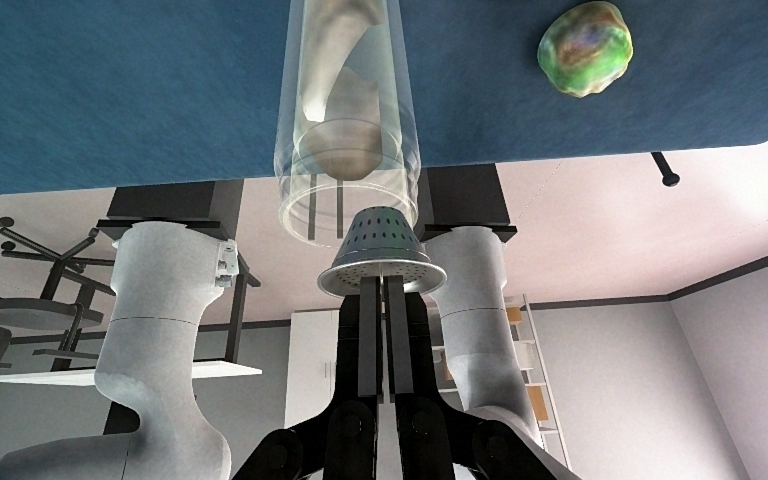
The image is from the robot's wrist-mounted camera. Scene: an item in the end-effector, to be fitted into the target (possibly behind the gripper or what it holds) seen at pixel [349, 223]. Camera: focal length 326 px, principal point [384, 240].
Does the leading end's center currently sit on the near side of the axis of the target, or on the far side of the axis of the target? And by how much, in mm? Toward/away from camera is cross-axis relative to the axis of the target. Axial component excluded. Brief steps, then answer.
Leading end at [379, 219], target at [349, 223]
Gap along the axis ≈ 0.4 mm
Pushed straight in, it lands at [379, 218]
Its miss has a component of 3.7 px to the near side
Scale that way ≈ 1.23 px/mm
Offset = 3.7 / 1.23 = 3.0 mm
Final answer: 3.0 mm to the near side
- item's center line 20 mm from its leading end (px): [381, 266]
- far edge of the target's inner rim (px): [353, 248]
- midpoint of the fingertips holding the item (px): [383, 304]
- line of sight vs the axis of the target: 61 deg
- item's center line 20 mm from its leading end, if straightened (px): [382, 266]
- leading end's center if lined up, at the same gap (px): [349, 224]
